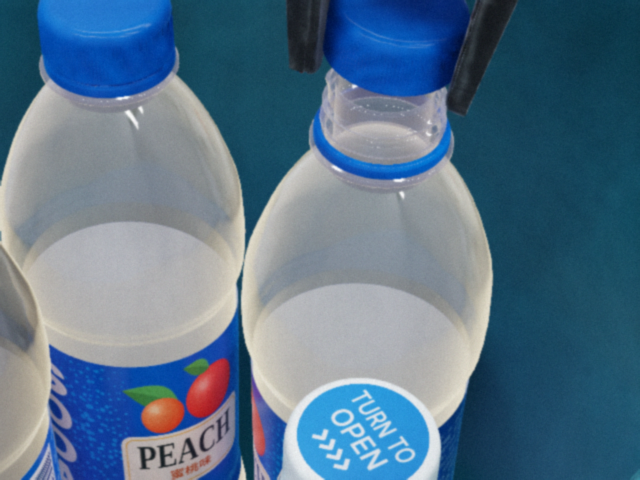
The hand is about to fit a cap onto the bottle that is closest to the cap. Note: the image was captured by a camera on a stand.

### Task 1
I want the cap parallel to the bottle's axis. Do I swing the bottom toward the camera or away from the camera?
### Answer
toward
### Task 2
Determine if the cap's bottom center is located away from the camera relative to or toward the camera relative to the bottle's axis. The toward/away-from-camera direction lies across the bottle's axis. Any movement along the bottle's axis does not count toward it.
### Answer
away
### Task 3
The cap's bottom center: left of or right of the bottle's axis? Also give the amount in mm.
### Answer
right, 1 mm
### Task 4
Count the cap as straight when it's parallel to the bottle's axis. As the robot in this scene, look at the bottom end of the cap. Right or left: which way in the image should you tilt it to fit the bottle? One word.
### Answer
right
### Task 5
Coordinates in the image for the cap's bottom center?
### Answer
(392, 50)
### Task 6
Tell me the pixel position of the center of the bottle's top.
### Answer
(386, 80)
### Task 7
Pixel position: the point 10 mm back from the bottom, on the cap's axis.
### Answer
(399, 13)
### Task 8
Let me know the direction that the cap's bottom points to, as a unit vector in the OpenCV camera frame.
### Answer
[-0.11, 0.68, 0.72]
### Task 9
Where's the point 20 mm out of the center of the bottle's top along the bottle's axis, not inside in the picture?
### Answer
(393, 1)
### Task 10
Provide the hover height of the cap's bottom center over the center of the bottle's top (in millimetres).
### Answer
4 mm
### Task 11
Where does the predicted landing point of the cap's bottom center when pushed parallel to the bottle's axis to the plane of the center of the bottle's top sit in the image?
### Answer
(390, 66)
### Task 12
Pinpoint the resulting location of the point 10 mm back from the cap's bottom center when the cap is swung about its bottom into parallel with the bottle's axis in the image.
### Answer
(395, 11)
